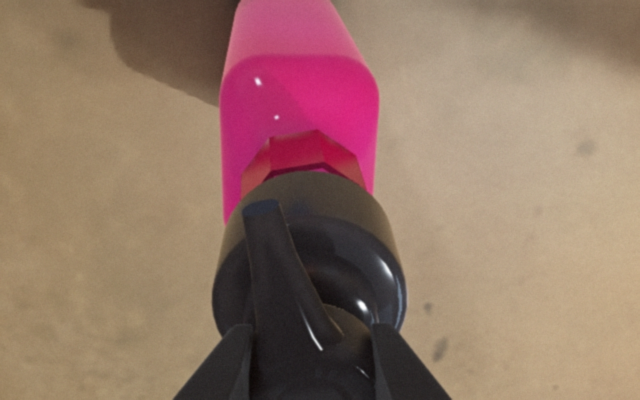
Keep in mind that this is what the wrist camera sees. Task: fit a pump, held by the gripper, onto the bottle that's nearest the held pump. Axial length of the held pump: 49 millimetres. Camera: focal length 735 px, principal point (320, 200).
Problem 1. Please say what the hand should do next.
Tilt the pump's tail end 2° right and 3° away from the camera, pivoting on its leading end. Then guide it straight on.
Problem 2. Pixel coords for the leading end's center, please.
(308, 250)
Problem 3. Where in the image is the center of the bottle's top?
(307, 223)
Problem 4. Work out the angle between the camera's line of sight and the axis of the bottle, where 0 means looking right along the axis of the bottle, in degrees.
28
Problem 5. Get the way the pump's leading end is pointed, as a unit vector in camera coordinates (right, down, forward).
[-0.03, -0.40, 0.92]
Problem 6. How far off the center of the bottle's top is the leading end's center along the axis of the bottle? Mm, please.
11.3 mm
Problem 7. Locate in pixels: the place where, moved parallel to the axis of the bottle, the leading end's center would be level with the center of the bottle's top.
(305, 224)
